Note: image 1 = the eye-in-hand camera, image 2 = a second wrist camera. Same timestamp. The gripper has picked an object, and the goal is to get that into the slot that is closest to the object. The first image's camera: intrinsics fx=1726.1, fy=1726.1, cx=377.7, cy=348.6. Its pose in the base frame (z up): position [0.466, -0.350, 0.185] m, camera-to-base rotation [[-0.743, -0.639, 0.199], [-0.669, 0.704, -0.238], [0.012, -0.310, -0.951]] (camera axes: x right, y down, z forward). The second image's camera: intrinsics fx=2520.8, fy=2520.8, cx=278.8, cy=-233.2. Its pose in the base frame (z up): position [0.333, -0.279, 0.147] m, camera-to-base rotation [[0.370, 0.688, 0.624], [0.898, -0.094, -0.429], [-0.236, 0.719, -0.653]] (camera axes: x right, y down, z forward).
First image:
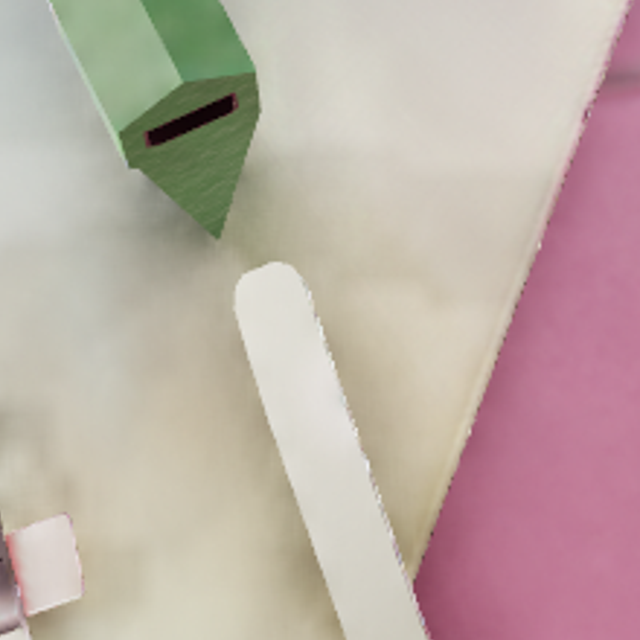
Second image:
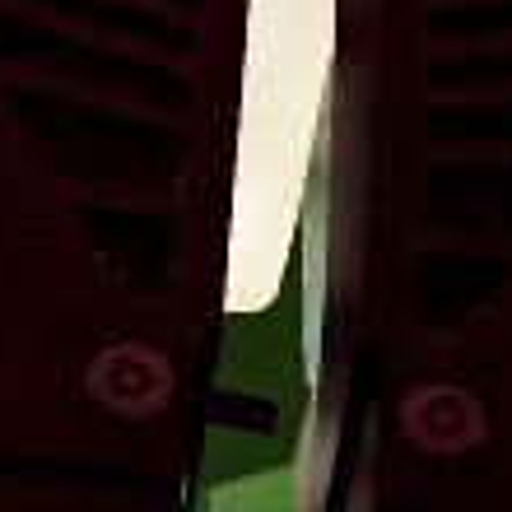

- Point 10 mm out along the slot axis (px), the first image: x=235, y=207
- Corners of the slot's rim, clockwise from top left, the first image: x=146, y=132, x=232, y=93, x=235, y=110, x=151, y=148
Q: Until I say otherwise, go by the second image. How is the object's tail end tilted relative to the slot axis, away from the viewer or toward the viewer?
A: Away
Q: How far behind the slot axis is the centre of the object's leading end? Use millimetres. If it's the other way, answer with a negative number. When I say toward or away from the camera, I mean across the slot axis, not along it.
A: 2.2
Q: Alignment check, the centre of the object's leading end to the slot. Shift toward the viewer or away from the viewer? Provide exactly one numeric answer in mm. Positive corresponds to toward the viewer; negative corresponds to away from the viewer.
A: 2.2
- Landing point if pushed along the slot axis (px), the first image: x=191, y=133
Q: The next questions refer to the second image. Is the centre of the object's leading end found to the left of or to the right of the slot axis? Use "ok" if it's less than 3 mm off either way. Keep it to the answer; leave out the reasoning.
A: ok
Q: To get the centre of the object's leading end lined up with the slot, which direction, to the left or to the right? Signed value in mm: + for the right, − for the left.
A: -1.0
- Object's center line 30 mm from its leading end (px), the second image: x=270, y=96
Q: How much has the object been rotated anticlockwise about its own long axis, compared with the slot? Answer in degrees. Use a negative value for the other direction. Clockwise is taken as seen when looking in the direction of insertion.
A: 15
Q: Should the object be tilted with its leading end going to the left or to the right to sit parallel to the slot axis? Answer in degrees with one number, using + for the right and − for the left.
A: 8
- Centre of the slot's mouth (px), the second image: x=230, y=409
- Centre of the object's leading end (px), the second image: x=233, y=302
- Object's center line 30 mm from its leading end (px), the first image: x=368, y=566
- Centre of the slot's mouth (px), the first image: x=191, y=121
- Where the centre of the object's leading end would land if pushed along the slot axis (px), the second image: x=238, y=388
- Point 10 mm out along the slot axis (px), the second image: x=226, y=357
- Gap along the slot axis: 16.0 mm
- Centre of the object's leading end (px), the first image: x=261, y=269
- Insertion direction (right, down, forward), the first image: [-0.45, -0.85, 0.27]
